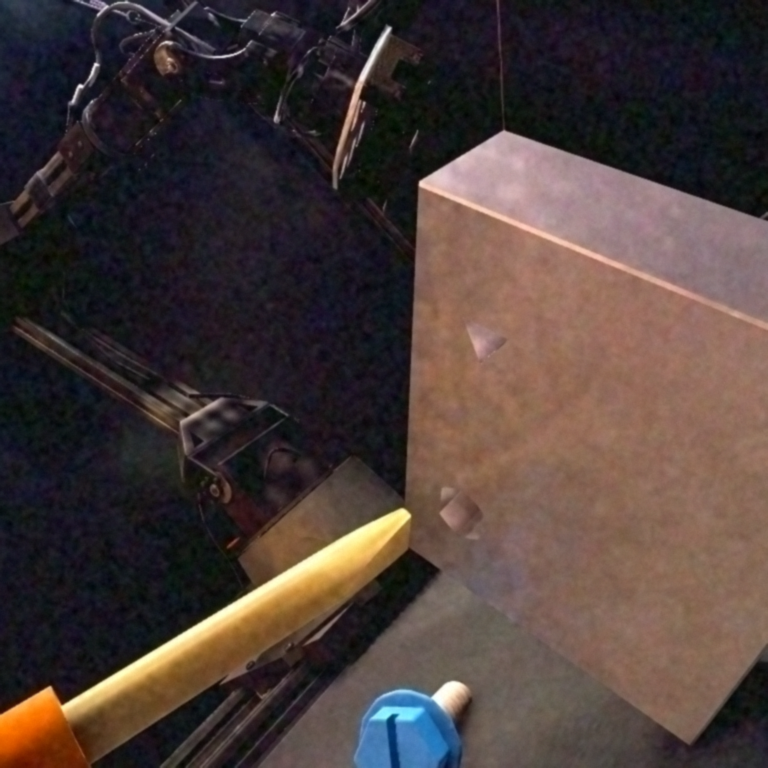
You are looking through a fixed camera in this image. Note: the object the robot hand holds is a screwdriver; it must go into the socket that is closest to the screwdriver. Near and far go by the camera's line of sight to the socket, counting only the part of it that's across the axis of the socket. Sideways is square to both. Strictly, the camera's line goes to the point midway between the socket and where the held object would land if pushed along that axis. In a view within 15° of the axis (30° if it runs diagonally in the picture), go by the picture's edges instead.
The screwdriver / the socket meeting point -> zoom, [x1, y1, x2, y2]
[220, 458, 530, 768]
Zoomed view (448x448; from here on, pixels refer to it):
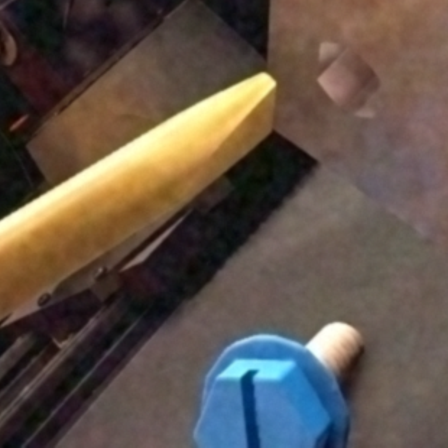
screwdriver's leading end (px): (269, 101)
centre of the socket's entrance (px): (347, 80)
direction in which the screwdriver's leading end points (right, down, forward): [0.78, -0.39, 0.49]
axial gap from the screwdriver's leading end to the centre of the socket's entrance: 10 mm
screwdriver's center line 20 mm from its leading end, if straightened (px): (184, 187)
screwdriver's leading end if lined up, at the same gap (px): (308, 123)
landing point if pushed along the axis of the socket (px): (309, 60)
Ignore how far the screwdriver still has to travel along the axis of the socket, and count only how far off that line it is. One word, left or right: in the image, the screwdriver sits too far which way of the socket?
left
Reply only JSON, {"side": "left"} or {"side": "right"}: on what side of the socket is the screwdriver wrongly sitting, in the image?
{"side": "left"}
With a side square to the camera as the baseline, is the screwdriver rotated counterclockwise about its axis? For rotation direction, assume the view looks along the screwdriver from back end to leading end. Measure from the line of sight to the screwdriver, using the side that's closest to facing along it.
yes
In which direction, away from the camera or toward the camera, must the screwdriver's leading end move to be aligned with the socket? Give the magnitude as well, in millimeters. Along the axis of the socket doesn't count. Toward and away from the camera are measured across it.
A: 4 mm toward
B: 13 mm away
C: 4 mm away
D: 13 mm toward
A
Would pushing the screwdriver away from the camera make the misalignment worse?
Yes
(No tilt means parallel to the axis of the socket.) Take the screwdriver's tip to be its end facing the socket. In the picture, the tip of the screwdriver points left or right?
right
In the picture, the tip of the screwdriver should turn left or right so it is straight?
left
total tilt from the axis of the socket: 12°
